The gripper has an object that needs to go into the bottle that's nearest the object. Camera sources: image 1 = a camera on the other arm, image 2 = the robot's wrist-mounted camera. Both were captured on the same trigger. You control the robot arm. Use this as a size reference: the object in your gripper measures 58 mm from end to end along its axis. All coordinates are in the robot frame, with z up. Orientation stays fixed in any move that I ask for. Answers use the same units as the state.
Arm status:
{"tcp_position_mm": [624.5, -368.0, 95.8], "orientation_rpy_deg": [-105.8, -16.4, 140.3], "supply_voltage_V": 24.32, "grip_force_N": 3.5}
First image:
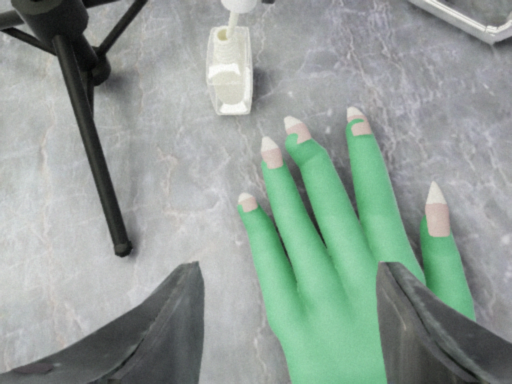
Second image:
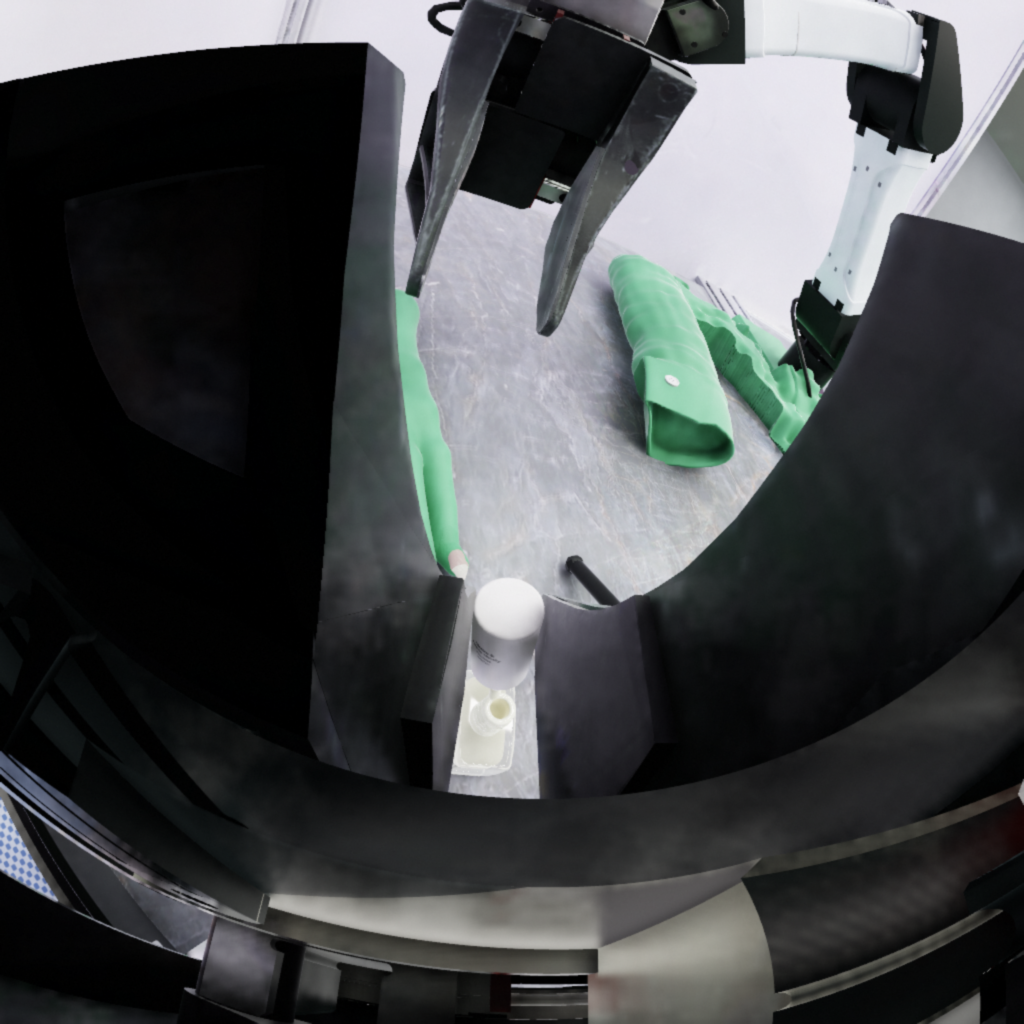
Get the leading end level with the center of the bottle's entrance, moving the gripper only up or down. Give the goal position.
[624.5, -368.0, 94.1]
